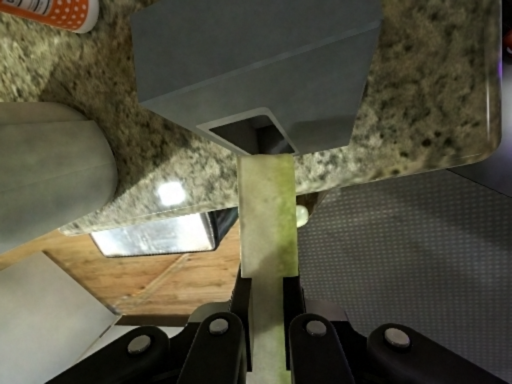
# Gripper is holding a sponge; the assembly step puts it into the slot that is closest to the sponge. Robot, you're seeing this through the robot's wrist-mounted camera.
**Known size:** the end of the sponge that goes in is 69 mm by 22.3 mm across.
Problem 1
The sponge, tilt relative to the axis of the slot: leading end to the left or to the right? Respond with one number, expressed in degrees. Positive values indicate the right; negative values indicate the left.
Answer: 5.5
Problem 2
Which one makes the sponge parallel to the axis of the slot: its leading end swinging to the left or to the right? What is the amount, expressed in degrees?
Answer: Left, 5.5°
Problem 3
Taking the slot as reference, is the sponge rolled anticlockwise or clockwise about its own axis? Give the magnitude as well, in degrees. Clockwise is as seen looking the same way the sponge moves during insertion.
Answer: Clockwise, 15.5°
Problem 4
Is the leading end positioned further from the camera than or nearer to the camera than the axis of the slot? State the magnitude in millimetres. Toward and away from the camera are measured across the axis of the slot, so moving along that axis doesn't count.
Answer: Nearer, 2 mm
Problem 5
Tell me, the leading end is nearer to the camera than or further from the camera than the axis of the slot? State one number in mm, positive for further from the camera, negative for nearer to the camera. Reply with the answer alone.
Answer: -2
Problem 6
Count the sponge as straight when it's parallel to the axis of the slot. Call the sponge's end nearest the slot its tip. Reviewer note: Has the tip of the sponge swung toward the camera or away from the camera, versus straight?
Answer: The tip has swung 5.3° toward the camera.
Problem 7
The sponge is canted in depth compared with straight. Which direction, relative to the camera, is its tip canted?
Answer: Toward the camera
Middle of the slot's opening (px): x=262, y=143
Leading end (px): x=264, y=162
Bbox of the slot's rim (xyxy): [207, 113, 295, 160]
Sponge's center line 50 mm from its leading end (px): x=269, y=258
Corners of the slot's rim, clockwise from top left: x=207, y=129, x=266, y=113, x=295, y=152, x=260, y=160
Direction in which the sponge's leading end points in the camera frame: [-0.05, -1.00, -0.01]
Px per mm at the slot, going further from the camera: 0.5
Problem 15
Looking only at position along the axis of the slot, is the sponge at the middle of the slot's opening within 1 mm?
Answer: No
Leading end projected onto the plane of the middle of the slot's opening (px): x=261, y=142
